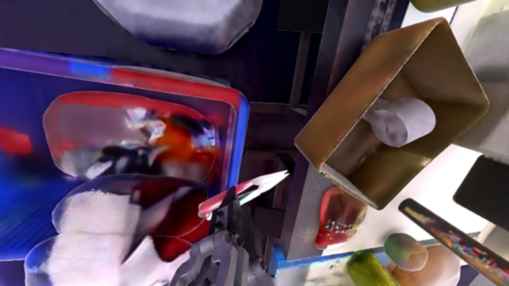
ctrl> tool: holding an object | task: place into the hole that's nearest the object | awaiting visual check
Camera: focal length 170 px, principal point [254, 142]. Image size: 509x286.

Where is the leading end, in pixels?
[288, 172]

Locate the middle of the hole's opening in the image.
[387, 128]

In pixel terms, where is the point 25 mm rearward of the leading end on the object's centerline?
[265, 182]

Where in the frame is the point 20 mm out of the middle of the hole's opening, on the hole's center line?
[368, 137]

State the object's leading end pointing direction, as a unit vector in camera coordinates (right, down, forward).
[0.87, -0.46, -0.15]

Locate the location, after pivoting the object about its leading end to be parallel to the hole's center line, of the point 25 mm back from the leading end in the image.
[265, 183]

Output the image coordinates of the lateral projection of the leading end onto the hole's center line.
[289, 174]

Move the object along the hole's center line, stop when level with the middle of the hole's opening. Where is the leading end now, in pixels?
[383, 127]

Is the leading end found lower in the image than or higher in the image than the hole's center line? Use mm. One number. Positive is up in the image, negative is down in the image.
2.6

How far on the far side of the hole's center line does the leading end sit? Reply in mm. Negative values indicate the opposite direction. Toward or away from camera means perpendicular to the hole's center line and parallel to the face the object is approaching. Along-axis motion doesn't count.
2.5

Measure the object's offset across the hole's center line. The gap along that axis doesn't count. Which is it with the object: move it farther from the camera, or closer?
Move it closer to the camera, 2.5 mm.

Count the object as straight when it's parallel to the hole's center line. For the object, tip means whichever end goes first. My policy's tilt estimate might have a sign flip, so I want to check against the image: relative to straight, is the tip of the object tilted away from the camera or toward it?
The tip is tilted toward the camera.

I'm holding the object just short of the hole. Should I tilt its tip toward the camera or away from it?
Away from the camera.

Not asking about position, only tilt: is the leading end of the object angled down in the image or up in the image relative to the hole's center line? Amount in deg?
0°
